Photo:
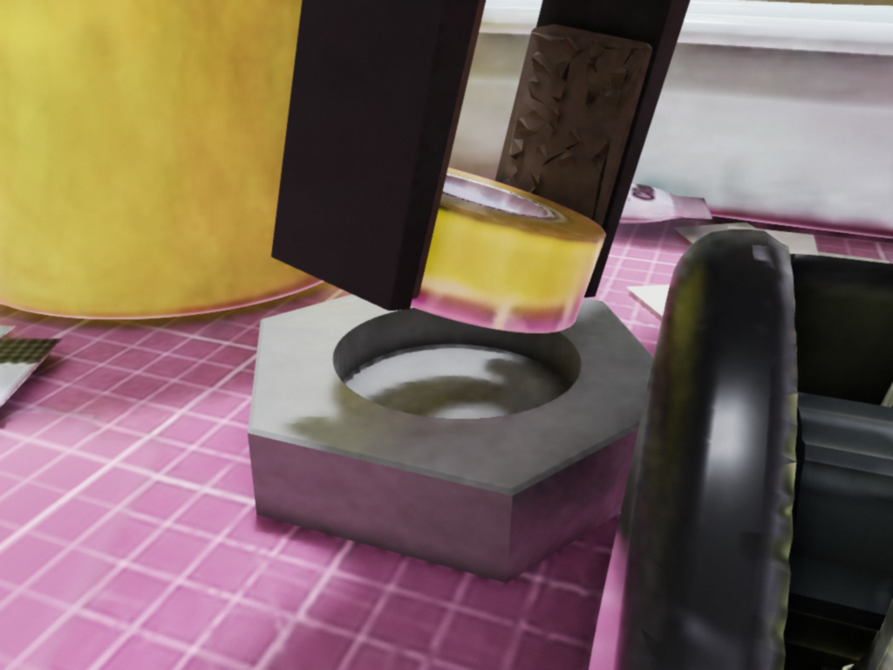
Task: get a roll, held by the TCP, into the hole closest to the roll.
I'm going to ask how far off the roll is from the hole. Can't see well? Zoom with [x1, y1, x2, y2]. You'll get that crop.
[200, 120, 660, 580]
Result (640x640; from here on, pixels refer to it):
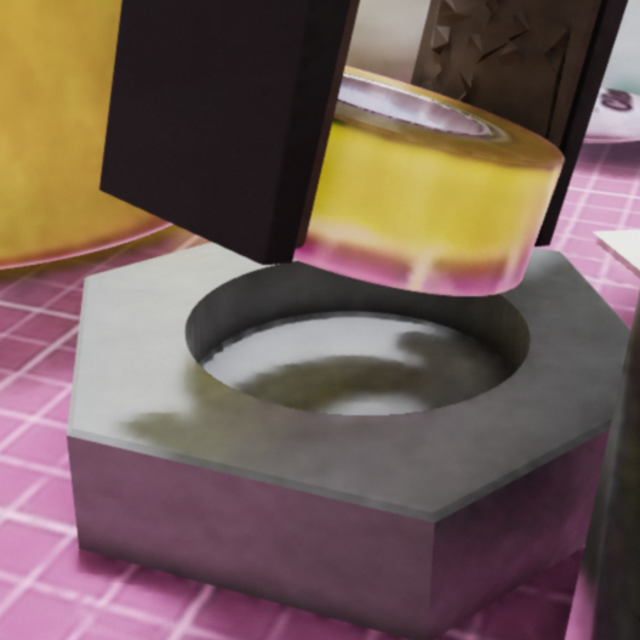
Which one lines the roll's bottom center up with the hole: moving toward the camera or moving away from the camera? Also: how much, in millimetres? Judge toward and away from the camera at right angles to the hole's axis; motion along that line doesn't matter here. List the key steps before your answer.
Bottom at (348, 222), hole at (357, 324)
Gap along the axis ≈ 18.1 mm
Pushed straight in, it lands at (346, 350)
Its miss has a component of 26.3 px toward the camera
Scale that way ≈ 3.43 px/mm
Offset = 26.3 / 3.43 = 7.7 mm
Answer: 7.7 mm away
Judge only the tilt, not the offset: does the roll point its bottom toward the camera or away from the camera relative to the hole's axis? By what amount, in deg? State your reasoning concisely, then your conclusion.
If it were straight, the roll would be seen about 69° from end-on
It's seen about 76° from end-on
Its back end leans 76 - 69 = 7° away from the camera, so its bottom points toward the camera
Answer: 7° toward
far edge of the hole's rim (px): (358, 257)
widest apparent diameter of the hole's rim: 344 px
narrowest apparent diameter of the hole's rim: 158 px
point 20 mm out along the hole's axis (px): (361, 187)
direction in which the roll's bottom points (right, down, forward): [-0.28, 0.91, 0.31]
